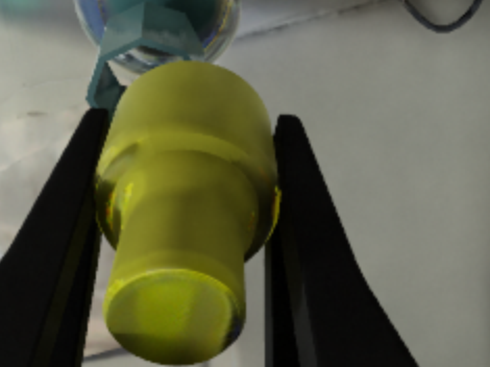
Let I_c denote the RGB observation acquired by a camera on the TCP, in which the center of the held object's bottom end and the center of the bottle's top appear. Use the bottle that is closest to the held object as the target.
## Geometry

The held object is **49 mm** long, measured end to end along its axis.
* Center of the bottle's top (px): (146,94)
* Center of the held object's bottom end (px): (191,133)
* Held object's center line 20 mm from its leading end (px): (185,193)
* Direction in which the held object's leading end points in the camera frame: [0.04, -0.34, 0.94]
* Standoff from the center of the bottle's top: 13.9 mm
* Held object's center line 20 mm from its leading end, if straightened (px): (194,195)
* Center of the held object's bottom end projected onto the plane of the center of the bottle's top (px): (190,99)

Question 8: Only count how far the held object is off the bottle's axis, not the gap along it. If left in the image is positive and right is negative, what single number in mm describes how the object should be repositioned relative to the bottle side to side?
+8.5 mm

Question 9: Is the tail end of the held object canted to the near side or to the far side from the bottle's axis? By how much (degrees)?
1° to the near side

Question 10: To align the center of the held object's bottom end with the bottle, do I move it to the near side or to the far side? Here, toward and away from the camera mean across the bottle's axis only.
Near side

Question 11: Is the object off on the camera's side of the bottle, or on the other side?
the other side

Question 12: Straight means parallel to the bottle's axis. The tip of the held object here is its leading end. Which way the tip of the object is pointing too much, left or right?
It points too much to the right.
